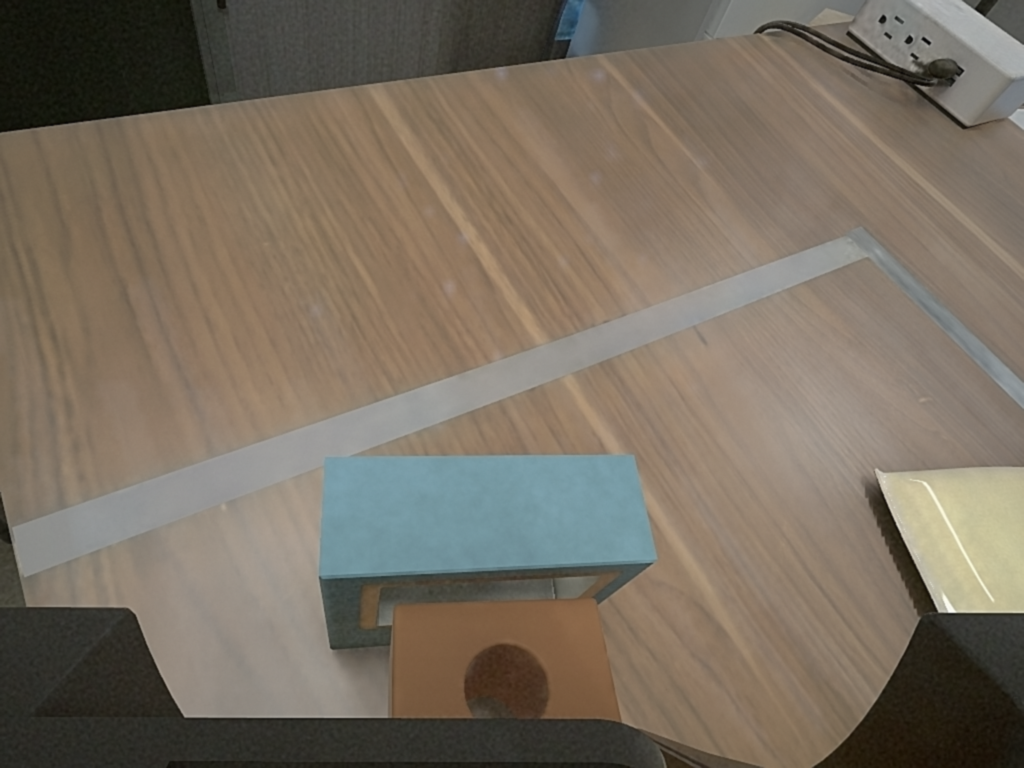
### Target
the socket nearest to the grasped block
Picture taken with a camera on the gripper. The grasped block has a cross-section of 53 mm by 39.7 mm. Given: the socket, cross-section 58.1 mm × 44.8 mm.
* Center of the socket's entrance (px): (482, 602)
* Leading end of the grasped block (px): (487, 631)
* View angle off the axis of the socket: 78 deg
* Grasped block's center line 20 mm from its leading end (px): (494, 707)
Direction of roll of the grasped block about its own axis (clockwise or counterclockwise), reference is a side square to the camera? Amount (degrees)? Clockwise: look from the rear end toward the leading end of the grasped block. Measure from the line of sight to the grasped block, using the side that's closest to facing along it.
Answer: Clockwise, 10 deg
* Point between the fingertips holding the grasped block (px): (504, 745)
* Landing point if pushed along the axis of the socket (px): (485, 602)
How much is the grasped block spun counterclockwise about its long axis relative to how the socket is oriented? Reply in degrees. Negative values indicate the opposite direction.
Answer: +1
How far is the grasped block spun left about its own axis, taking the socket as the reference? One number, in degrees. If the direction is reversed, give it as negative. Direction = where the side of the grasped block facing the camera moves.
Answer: +1
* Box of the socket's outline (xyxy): [375, 575, 603, 626]
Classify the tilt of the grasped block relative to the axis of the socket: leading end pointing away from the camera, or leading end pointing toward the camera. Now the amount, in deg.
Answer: Away, 12 deg
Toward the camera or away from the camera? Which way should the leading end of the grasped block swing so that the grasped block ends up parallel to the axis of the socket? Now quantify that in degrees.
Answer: Toward, 12 deg
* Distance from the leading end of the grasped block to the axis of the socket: 1.1 mm
